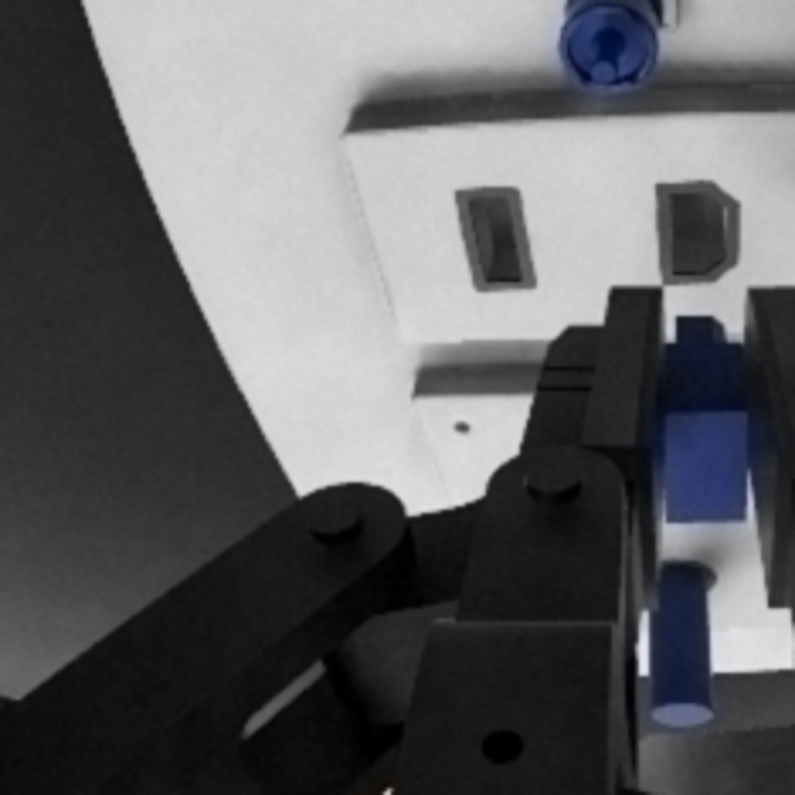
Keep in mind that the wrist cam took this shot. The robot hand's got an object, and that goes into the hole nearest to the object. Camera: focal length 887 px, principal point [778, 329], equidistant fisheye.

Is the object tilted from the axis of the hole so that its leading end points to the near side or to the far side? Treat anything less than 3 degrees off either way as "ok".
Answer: far side
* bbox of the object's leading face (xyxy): [674, 315, 724, 398]
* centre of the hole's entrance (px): [698, 235]
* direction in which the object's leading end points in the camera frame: [-0.10, -0.57, 0.81]
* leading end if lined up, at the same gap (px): [702, 341]
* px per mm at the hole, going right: 5.6
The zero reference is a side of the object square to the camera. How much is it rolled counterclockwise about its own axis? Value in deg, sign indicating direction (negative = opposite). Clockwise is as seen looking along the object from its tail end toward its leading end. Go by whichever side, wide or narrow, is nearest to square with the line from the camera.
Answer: -3
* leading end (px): [699, 358]
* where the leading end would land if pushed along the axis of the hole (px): [696, 252]
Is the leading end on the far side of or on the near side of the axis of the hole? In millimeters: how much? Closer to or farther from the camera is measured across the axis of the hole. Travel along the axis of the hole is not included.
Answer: 3.8 mm to the far side
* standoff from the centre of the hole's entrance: 27.5 mm
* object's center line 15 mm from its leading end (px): [703, 419]
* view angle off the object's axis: 37 degrees
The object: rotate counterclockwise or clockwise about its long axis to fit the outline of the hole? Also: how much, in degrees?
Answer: 2 degrees counterclockwise
